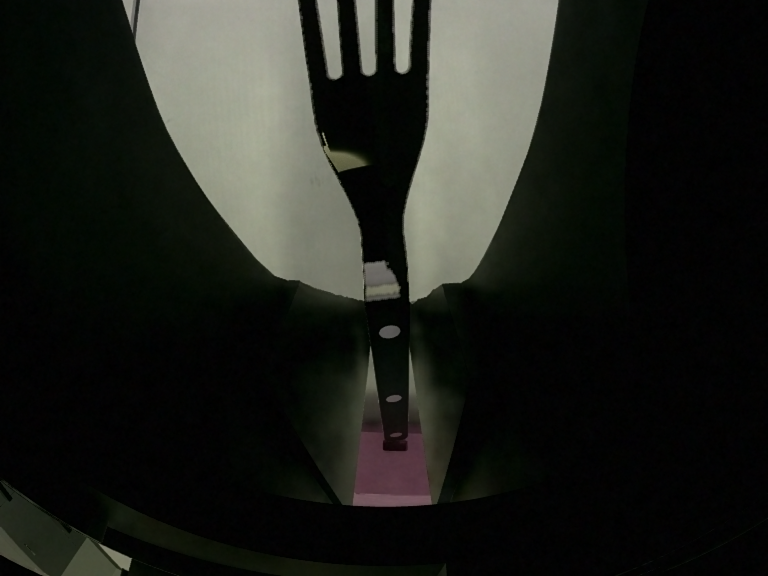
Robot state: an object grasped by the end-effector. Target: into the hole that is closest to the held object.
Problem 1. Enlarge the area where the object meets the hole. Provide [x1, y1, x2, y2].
[330, 370, 430, 470]
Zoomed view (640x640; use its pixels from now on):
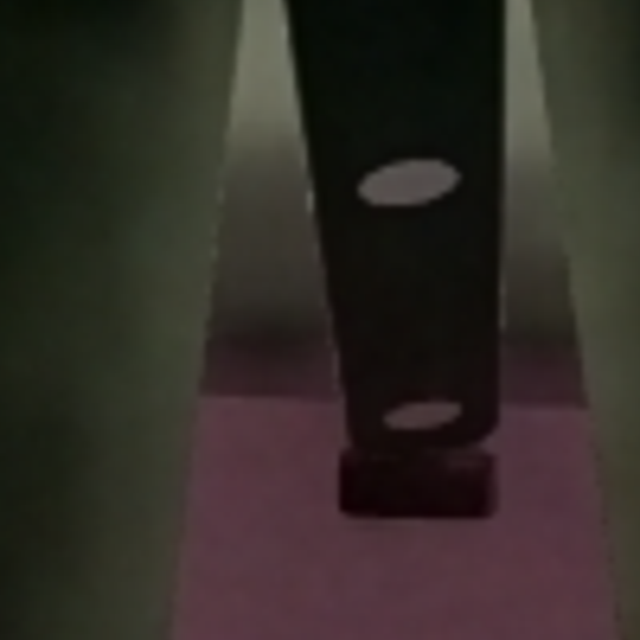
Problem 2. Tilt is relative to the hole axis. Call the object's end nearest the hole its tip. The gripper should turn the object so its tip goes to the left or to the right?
So the tip goes to the left.
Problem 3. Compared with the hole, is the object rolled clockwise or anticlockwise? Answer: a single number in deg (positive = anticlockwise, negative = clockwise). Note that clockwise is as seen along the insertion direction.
8.5
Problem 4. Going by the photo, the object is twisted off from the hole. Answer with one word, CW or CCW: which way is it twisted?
CCW
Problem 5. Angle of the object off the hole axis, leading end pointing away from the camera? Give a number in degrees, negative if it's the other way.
5.6
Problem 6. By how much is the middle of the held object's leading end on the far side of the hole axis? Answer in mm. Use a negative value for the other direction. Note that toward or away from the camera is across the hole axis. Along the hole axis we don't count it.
0.0
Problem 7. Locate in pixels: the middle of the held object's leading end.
(421,430)
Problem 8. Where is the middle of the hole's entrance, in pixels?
(417,483)
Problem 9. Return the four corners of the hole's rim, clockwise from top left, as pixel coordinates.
(338,445), (497,450), (498,520), (336,516)
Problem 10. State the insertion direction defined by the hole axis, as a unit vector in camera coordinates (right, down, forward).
[-0.02, 0.75, 0.66]
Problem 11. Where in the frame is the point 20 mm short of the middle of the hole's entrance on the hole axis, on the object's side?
(429,395)
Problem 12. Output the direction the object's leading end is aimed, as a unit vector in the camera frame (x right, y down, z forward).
[0.05, 0.69, 0.73]
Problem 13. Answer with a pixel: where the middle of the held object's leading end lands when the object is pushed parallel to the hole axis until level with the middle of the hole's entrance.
(414,482)
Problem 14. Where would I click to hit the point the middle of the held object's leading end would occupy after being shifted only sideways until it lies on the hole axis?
(425,431)
